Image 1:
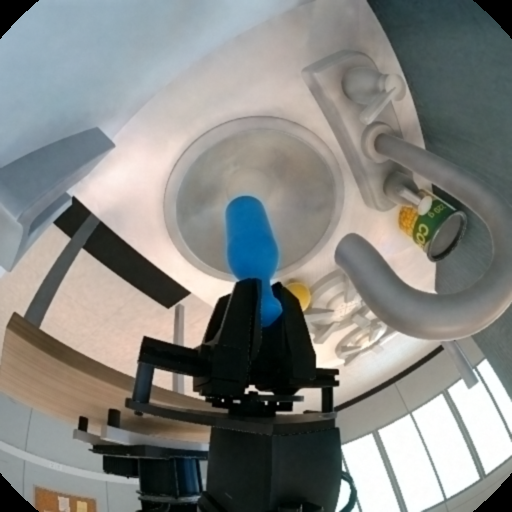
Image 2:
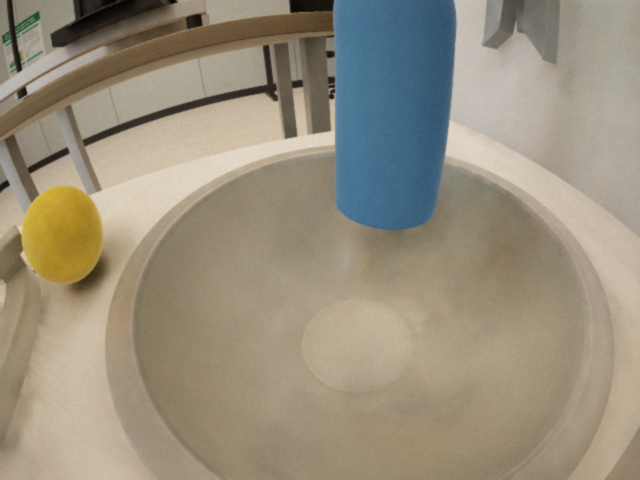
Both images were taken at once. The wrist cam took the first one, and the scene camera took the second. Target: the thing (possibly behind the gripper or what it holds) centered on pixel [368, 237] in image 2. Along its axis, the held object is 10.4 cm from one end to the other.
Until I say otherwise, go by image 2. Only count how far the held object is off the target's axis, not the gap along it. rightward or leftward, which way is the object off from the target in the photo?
rightward

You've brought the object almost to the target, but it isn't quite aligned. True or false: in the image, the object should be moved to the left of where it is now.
True

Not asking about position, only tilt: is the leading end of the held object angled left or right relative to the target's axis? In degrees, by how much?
2° left

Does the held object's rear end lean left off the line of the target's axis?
no

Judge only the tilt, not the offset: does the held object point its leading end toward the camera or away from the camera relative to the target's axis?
toward

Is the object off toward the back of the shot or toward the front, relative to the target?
Toward the back

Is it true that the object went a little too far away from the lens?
Yes
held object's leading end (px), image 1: (245, 213)
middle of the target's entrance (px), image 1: (260, 213)
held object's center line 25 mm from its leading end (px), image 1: (247, 228)
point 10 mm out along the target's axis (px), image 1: (262, 219)
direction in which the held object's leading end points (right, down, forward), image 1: [-0.12, -0.59, 0.80]
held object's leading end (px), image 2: (385, 203)
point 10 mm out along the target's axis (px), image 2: (369, 208)
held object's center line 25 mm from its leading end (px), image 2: (391, 126)
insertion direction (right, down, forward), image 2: [0.07, 0.77, 0.63]
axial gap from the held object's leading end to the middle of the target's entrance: 4 mm
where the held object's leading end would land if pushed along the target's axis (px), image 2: (384, 213)
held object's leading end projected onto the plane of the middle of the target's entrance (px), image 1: (244, 211)

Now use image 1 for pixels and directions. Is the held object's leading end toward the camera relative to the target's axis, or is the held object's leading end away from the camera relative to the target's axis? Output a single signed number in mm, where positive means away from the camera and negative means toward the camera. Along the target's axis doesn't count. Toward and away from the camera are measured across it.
-8

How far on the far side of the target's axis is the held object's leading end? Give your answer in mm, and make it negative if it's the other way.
-8
